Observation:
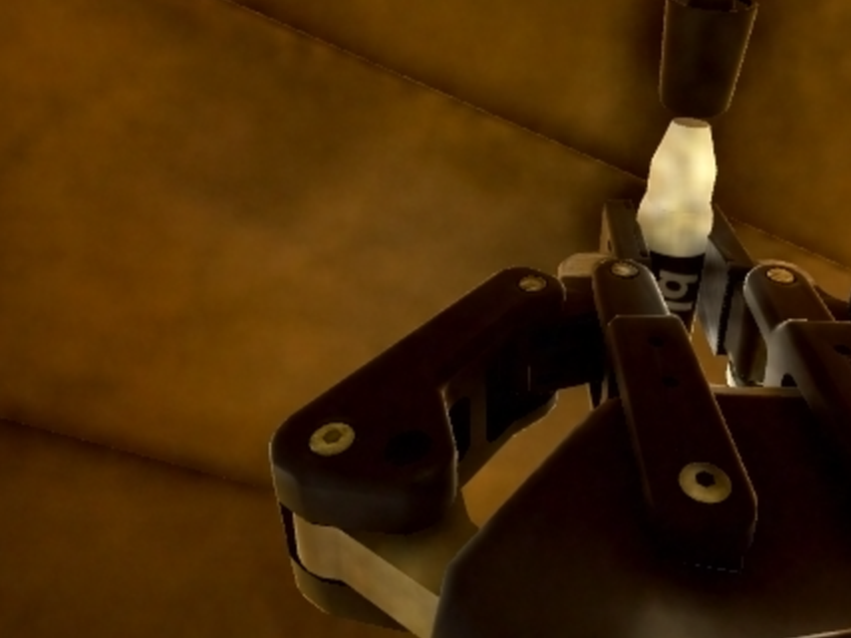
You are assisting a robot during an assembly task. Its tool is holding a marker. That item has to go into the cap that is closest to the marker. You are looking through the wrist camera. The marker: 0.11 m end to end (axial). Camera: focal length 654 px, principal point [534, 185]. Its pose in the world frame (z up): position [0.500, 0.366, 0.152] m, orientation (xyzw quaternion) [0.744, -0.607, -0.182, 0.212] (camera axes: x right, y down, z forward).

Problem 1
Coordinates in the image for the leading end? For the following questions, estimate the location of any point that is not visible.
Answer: [690, 122]
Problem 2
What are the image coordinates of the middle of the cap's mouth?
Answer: [693, 101]
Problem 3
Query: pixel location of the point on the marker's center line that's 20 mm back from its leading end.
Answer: [676, 206]
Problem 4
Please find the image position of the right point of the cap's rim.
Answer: [727, 106]
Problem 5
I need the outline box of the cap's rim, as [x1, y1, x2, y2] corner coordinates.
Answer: [659, 87, 727, 116]
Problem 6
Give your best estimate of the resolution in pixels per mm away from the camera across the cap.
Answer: 1.9
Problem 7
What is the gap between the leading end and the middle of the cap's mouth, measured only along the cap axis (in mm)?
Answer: 3.6
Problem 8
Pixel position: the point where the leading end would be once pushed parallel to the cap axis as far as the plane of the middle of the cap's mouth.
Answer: [693, 107]
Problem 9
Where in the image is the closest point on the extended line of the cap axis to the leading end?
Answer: [690, 115]
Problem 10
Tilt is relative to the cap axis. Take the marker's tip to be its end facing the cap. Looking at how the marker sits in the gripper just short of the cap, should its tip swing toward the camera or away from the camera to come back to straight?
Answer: Its tip should swing 11° toward the camera.
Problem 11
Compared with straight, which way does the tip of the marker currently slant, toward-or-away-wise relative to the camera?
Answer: Away from the camera
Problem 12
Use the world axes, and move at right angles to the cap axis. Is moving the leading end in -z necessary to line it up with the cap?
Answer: Yes
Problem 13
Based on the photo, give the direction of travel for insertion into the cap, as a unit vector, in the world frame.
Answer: [0.99, 0.16, 0.00]
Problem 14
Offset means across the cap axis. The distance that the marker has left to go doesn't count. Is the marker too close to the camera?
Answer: Yes.
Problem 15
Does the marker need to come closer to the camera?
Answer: No.
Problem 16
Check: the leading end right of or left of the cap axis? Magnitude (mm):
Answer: 0.3 mm right
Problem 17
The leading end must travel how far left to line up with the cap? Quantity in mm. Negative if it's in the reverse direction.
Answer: 0.3
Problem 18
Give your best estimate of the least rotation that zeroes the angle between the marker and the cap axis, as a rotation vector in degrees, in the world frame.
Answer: [2, -11, 2]
